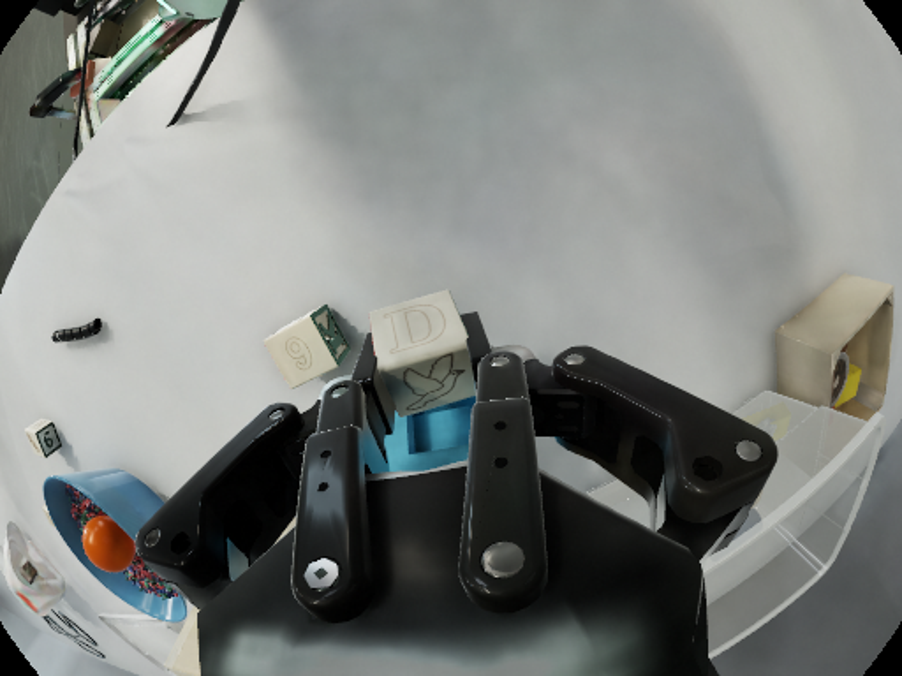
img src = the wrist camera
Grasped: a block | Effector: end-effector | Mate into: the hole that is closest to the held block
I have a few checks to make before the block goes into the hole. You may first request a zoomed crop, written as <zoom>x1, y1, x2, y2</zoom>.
<zoom>320, 280, 570, 530</zoom>
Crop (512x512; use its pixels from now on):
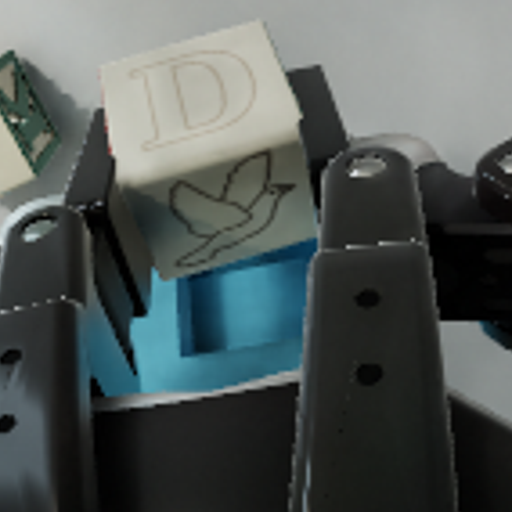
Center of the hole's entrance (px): (249,283)
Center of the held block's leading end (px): (226,201)
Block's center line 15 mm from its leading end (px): (211,151)
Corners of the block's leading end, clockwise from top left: (139,167), (282,126), (325,238), (163,286)
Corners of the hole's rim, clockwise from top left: (173,243), (312,215), (337,328), (179,358)
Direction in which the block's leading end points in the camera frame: [0.14, 0.68, 0.72]
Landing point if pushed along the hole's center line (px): (248,271)
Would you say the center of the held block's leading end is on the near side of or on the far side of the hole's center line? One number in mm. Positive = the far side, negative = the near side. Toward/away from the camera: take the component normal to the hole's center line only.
+3.3
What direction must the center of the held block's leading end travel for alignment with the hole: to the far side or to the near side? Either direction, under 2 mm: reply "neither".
Near side
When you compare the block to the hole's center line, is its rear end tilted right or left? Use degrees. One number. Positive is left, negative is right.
0
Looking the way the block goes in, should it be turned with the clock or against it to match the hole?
With it
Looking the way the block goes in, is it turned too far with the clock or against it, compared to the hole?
Against it
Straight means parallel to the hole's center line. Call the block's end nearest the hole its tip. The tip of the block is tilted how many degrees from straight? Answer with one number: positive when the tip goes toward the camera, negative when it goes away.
-6°
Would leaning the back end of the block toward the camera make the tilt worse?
Yes
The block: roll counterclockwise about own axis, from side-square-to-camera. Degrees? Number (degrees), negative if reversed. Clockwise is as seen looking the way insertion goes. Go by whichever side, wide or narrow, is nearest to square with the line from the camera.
-1
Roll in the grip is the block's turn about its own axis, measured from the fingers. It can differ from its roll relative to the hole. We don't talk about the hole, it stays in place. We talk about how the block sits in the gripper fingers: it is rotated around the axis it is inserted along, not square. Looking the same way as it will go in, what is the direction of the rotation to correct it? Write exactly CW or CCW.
CW
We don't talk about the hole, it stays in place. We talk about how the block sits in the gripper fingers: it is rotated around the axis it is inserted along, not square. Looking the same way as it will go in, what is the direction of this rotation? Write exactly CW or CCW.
CCW
